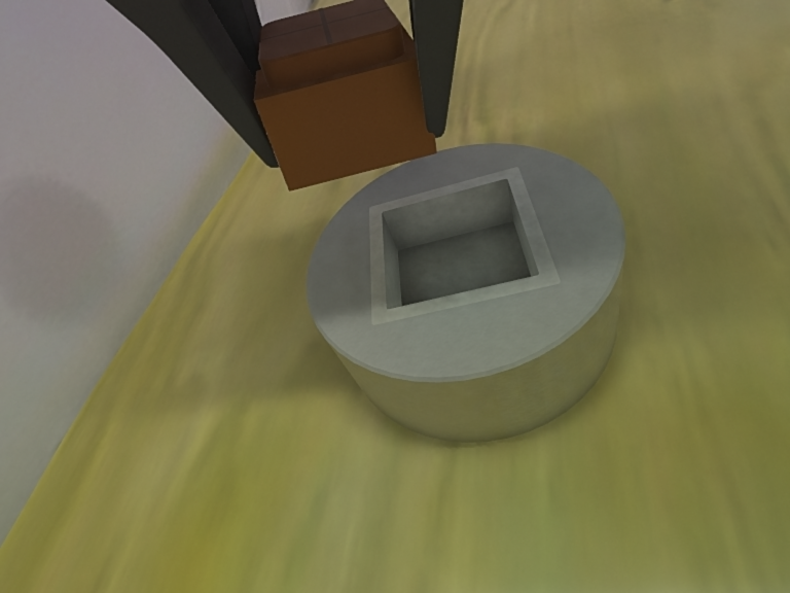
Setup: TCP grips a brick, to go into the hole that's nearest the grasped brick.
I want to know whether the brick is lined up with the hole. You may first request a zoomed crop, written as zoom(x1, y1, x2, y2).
zoom(210, 0, 700, 490)
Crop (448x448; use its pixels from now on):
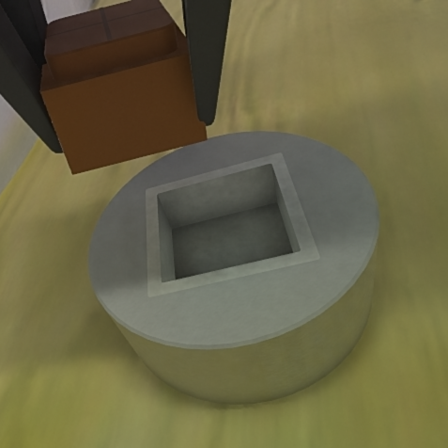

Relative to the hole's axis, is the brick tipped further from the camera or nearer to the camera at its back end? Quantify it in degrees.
further, 4 degrees

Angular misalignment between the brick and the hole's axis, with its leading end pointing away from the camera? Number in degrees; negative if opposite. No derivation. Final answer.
-4

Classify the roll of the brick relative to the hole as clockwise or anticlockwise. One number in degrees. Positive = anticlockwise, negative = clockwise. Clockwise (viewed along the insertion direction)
9

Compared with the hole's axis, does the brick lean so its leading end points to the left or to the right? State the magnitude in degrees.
left, 7 degrees

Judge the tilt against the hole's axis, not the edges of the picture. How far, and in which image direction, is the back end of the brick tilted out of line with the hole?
7° to the right

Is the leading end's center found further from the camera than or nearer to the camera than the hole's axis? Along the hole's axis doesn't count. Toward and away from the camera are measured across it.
further

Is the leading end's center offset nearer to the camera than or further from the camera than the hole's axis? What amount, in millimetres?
further, 20.5 mm

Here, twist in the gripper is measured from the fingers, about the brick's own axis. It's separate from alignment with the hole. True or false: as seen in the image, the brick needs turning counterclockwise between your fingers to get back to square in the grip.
False

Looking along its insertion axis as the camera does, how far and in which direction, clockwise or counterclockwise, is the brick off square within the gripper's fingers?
It's 9° counterclockwise off square in the fingers.

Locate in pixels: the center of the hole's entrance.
(220, 219)

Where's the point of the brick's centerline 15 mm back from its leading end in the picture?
(116, 66)

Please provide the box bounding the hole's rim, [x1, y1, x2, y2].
[156, 162, 301, 283]

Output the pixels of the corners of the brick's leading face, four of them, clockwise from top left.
(69, 116), (180, 87), (208, 140), (72, 175)

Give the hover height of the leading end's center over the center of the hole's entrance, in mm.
21.0 mm

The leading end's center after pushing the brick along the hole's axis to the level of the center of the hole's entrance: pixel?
(157, 189)

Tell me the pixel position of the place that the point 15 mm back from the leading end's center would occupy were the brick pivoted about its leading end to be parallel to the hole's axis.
(108, 70)
